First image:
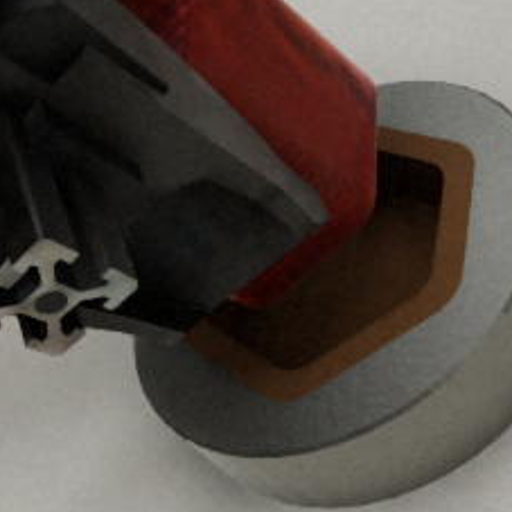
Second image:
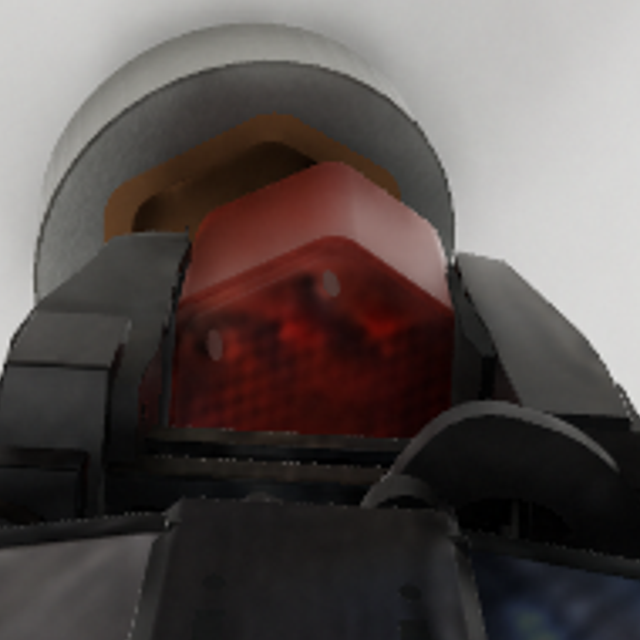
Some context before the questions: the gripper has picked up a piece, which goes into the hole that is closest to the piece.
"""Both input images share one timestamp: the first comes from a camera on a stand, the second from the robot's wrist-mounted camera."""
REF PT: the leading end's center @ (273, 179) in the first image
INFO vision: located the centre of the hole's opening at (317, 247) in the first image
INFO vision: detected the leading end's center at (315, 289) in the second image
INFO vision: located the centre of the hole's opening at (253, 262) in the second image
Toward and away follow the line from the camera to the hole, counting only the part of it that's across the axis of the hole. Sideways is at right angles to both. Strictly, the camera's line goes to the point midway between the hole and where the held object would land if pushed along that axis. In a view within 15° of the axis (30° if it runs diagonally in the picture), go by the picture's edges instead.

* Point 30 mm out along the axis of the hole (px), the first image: (212, 114)
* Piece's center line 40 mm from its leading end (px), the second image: (314, 406)
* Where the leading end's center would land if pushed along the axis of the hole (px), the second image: (305, 258)
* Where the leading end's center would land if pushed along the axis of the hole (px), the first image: (301, 214)
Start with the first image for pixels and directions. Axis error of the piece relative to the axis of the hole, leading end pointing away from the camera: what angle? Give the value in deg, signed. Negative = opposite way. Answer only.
+11
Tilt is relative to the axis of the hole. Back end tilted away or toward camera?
toward
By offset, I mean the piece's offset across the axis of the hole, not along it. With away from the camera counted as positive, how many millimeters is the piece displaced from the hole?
9.0 mm
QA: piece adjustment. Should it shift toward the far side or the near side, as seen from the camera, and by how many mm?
Near side, 9.0 mm
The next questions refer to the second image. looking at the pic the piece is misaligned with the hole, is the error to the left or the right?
to the right
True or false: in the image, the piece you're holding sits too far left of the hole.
False
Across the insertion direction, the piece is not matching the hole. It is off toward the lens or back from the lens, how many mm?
Back from the lens, 2.8 mm.
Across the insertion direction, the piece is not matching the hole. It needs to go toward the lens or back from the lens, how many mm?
Toward the lens, 2.8 mm.
